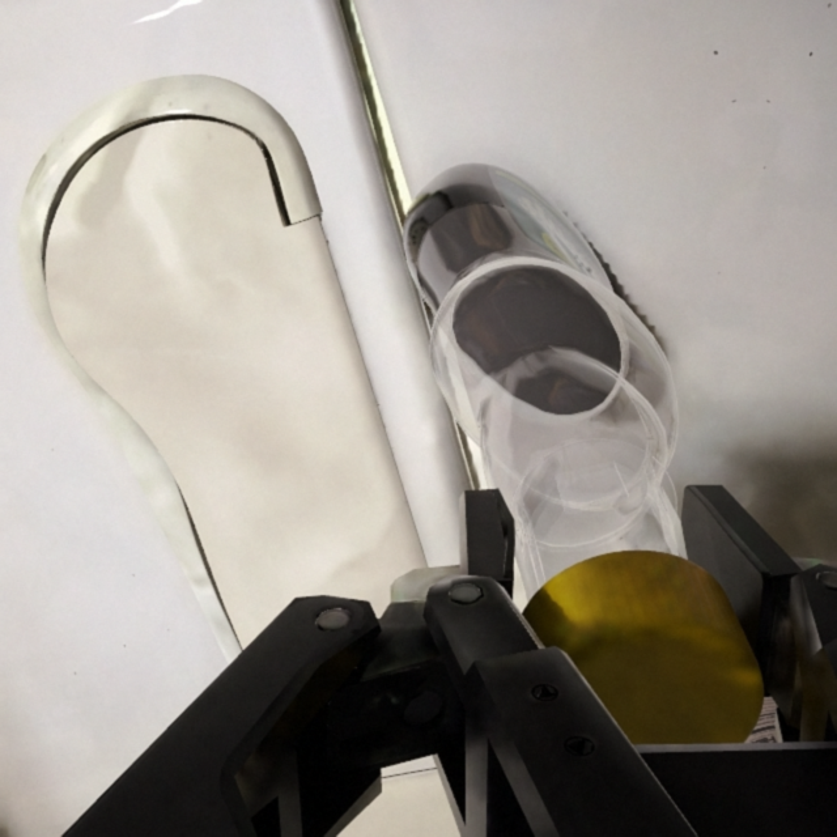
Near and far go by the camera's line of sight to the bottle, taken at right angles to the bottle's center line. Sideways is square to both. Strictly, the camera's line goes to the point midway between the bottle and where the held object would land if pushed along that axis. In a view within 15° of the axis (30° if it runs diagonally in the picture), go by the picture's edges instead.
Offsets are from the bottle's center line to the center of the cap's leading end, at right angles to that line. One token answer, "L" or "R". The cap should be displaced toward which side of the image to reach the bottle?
R

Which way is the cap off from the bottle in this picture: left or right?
left

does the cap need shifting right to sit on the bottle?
yes

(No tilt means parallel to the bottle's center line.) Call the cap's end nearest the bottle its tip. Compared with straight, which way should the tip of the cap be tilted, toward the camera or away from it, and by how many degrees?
Away from the camera, 5°
